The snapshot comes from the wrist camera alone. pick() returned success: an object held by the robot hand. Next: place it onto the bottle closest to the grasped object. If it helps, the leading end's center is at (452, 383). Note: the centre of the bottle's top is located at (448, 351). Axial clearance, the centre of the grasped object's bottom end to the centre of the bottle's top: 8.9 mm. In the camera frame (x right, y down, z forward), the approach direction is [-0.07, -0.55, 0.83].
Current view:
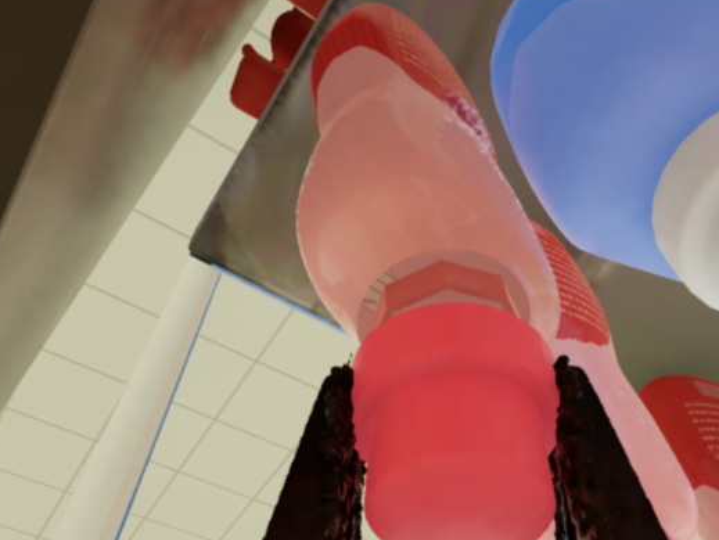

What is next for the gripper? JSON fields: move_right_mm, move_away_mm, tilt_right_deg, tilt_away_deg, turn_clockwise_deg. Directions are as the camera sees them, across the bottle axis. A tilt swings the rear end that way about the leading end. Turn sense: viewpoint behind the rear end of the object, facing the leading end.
{"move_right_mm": 0.3, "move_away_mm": -0.1, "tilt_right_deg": 5, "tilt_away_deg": -3, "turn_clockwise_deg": 0}
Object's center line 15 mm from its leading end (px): (456, 450)
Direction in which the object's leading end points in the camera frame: [0.01, -0.61, 0.79]
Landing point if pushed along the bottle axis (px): (447, 351)
